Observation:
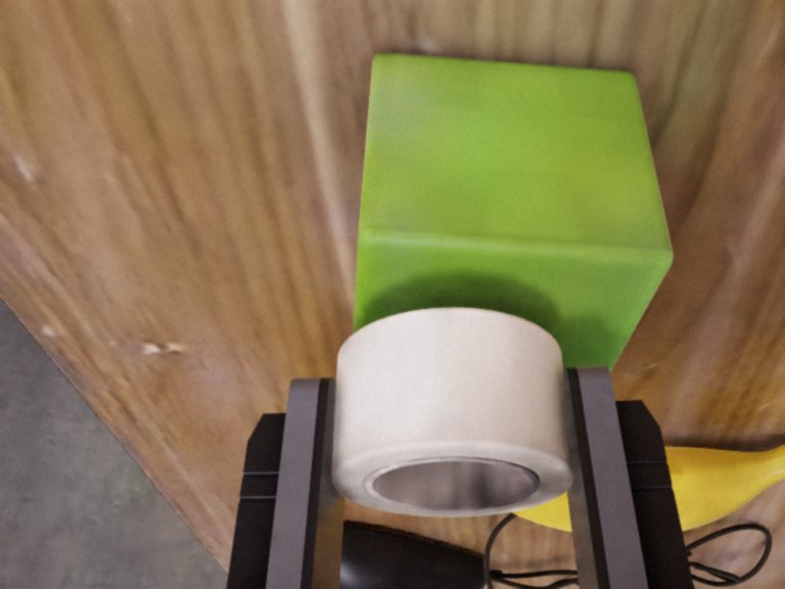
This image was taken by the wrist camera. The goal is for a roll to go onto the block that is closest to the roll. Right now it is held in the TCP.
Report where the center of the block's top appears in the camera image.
(492, 334)

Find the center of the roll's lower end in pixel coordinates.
(448, 360)

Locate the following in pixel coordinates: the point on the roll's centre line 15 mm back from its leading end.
(450, 440)

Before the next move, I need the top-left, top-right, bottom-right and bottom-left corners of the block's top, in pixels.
(357, 236), (678, 259), (593, 407), (350, 391)

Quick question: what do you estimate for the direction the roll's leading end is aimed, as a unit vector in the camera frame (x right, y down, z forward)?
[0.01, -0.86, 0.50]

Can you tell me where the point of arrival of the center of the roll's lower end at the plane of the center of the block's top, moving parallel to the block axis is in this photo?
(448, 305)

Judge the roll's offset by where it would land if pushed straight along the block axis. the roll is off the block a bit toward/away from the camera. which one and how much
toward, 10 mm

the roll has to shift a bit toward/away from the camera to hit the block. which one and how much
away, 10 mm

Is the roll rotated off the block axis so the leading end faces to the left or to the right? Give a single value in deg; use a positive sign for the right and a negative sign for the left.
-1

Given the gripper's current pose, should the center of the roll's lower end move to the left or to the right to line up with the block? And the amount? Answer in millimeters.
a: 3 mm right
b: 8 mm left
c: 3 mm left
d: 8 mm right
d

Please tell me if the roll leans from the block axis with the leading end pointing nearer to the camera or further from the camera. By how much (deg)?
Nearer, 6 degrees

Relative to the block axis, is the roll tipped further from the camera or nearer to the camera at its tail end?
Further

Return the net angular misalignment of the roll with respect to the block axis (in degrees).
6 degrees
